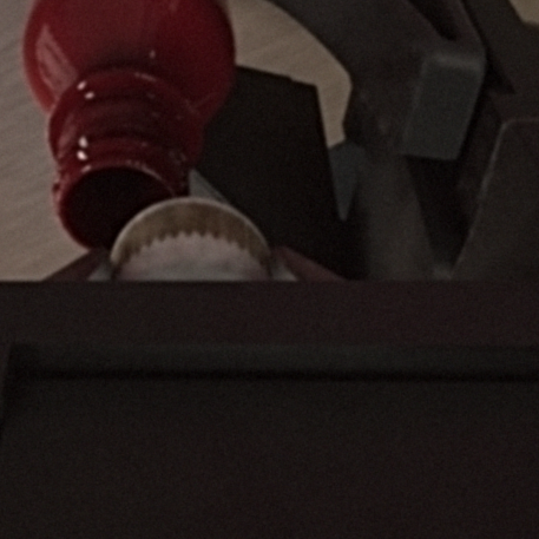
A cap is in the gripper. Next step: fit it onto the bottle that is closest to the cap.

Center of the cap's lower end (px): (190, 272)
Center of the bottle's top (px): (120, 211)
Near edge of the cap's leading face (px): (191, 196)
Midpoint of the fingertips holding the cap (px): (184, 268)
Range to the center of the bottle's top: 17.1 cm
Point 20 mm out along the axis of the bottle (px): (114, 306)
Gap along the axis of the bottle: 6.8 mm
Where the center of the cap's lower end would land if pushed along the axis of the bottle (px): (189, 241)
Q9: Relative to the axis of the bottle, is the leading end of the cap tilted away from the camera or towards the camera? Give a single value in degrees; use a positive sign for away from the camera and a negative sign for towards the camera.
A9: 12
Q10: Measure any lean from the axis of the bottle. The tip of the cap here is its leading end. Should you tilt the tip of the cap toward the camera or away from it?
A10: toward
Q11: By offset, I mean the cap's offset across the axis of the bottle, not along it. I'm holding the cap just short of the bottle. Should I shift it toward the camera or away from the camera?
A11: I should shift it toward the camera.
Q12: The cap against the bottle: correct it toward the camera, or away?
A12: toward the camera
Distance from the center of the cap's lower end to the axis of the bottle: 15.2 mm
